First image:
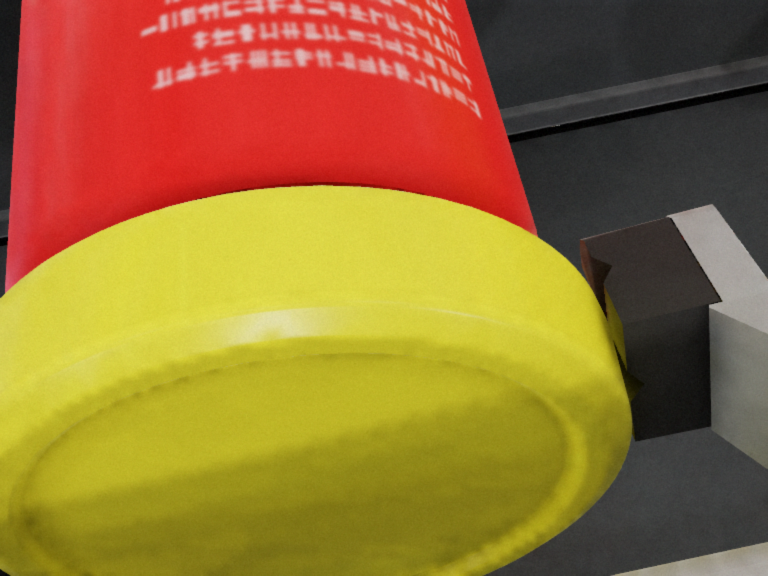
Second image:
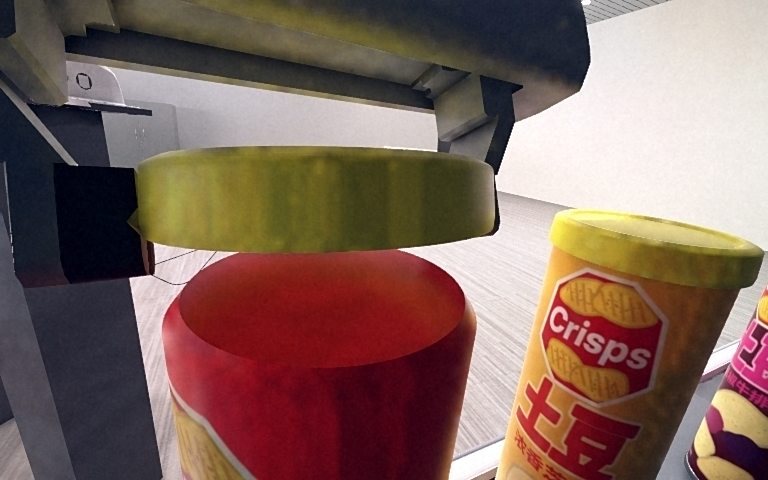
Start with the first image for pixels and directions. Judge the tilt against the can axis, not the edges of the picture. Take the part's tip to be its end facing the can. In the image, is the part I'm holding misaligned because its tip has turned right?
Yes
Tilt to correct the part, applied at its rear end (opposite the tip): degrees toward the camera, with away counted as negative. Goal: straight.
-9°
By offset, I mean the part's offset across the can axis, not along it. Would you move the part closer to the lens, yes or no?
No
